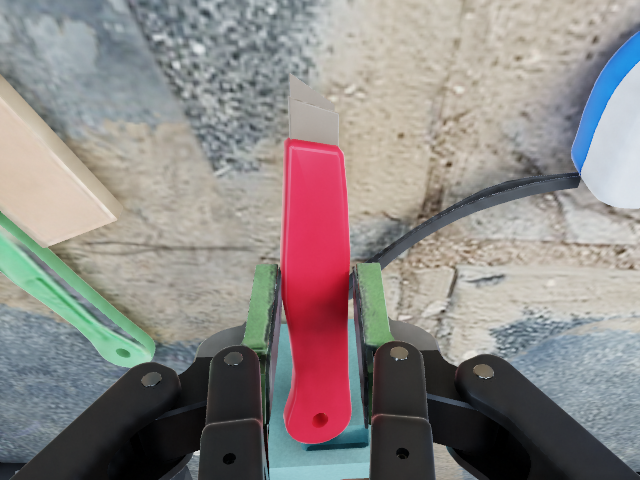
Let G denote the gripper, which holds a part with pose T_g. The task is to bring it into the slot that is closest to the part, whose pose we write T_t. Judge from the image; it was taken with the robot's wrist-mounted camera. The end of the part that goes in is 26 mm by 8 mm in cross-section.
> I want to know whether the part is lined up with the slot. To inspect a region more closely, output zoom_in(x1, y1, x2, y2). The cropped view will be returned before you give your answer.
zoom_in(180, 230, 430, 480)
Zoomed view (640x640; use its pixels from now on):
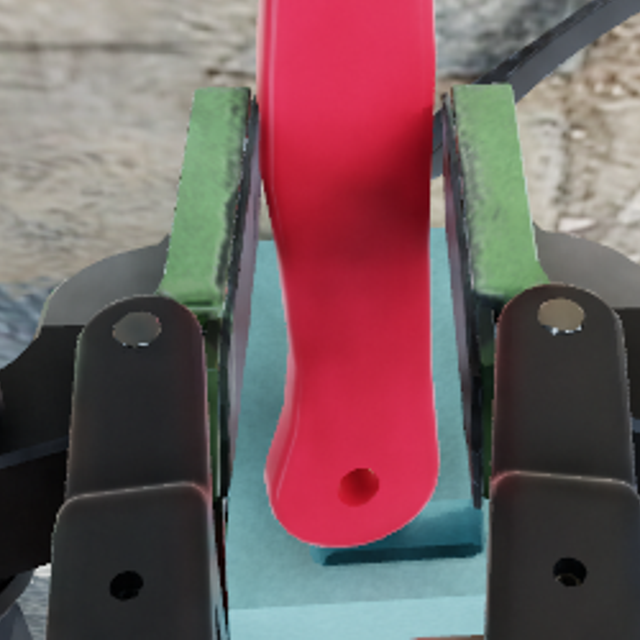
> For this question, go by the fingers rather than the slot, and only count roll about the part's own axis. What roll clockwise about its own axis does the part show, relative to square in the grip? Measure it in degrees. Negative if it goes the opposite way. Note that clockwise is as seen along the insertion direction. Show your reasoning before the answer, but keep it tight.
Across its leading end, its midline runs from (315, 538) to (390, 522)
Square in the fingers, that would run from (315, 530) to (391, 529)
So it's rolled about 13° counterclockwise
Answer: -13
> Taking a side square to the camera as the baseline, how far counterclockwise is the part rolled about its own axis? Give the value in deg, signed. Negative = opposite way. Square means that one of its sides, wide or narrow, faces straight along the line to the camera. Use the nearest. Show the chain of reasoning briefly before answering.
Across its leading end, its midline runs from (315, 538) to (390, 522)
Square to the camera, that would run from (315, 531) to (391, 528)
So it's rolled about 12° counterclockwise
Answer: +12
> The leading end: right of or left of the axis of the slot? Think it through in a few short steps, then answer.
Leading end at (353, 530), slot at (397, 532)
Gap along the axis ≈ 2.9 mm
Pushed straight in, it lands at (355, 538)
Its miss has a component of 42.0 px left
Scale that way ≈ 6.43 px/mm
Offset = 42.0 / 6.43 = 6.5 mm
Answer: left
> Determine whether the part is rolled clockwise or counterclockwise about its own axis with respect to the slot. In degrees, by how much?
counterclockwise, 13°
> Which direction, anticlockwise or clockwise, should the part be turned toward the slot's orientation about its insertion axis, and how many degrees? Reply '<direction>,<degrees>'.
clockwise,13
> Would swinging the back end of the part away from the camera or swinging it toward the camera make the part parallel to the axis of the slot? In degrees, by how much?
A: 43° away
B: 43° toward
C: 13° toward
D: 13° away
C
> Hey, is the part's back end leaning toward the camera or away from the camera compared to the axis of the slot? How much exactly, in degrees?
away, 13°
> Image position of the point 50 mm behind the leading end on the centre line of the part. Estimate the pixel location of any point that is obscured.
(346, 279)
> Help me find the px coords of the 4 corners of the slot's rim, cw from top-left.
(310, 508), (481, 497), (487, 556), (309, 567)
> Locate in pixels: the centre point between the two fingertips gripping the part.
(353, 161)
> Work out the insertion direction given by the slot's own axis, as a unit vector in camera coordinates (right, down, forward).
[0.10, 0.72, 0.68]
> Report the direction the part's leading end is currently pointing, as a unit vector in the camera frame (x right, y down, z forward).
[0.02, 0.87, 0.49]
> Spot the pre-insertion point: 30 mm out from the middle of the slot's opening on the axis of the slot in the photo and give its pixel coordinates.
(379, 435)
